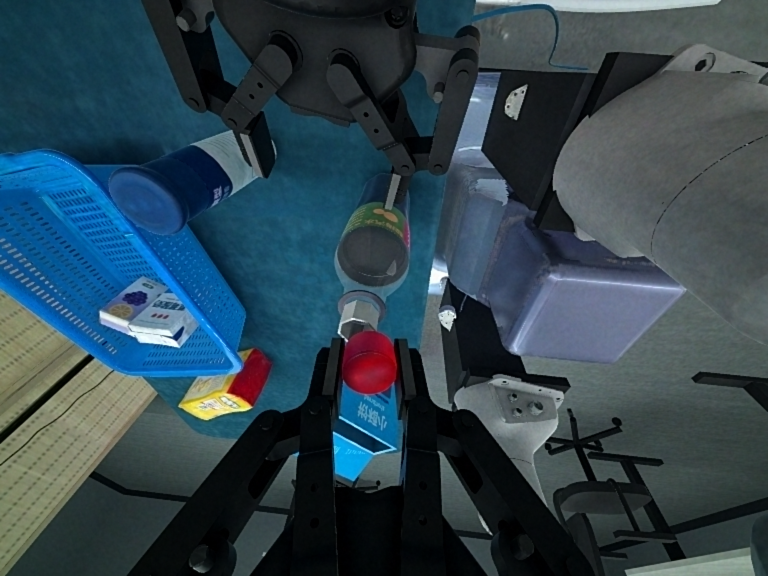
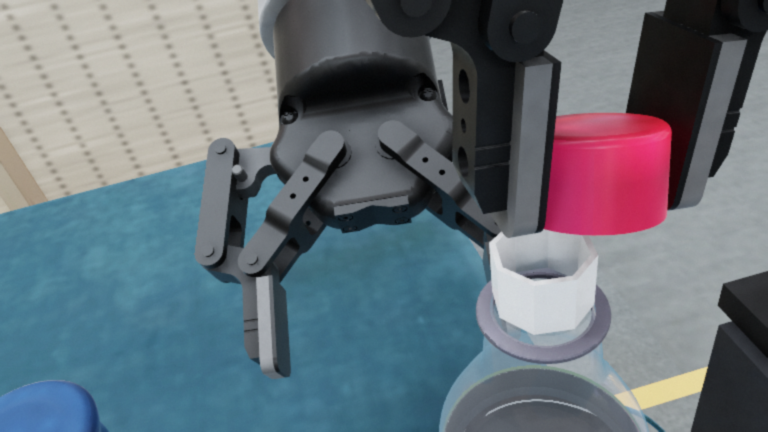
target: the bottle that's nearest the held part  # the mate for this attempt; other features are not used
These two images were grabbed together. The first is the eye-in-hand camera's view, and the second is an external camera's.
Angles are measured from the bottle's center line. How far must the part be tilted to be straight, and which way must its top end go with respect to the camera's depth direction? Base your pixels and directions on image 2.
20 degrees, top end toward the camera

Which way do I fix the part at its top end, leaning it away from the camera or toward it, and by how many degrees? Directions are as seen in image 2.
Toward the camera, 20°

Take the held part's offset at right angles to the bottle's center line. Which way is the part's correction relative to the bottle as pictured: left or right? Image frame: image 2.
Left

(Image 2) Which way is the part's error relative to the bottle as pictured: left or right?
Right

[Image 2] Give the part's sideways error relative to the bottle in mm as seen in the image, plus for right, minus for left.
+10.1 mm

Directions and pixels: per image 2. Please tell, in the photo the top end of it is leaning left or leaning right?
left

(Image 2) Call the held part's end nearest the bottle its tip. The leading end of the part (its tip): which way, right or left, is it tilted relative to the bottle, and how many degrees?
Right, 2°

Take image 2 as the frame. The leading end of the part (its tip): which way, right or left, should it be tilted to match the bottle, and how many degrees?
Left, 2°
